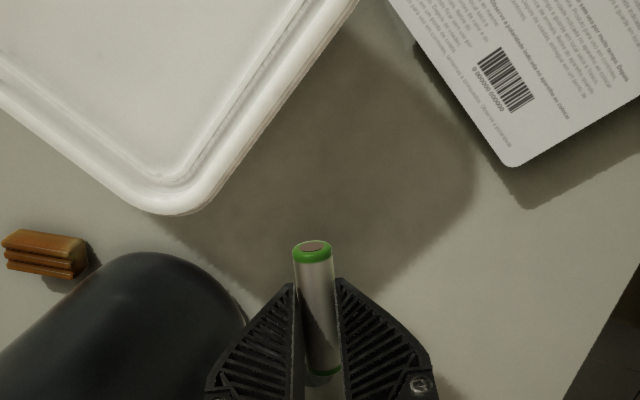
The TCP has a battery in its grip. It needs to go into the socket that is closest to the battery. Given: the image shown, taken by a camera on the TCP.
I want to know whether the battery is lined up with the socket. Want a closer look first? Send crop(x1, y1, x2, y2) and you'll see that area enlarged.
crop(240, 180, 460, 400)
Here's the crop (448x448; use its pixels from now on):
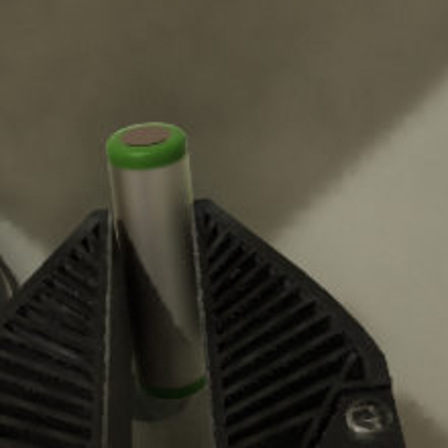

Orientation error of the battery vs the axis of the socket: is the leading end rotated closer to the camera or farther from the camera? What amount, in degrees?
7 deg closer

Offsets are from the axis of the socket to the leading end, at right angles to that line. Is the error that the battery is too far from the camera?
No

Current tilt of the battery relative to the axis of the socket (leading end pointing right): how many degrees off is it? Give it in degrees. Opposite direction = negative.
1

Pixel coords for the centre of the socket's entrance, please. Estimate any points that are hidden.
(153,394)

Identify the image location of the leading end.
(174,385)

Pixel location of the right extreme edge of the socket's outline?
(190,389)

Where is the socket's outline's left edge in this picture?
(115,398)

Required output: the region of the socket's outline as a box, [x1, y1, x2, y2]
[115, 367, 190, 422]

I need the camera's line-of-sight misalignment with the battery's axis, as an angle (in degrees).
55

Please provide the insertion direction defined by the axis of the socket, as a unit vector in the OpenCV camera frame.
[0.08, 0.91, 0.40]

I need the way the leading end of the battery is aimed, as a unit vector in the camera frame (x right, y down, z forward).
[0.10, 0.95, 0.28]

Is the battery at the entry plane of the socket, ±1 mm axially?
No

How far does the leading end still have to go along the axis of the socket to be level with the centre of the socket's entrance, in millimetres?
7.5 mm

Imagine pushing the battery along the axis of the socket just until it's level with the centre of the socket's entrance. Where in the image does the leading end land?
(177,415)

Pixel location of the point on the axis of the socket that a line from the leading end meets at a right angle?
(149,363)
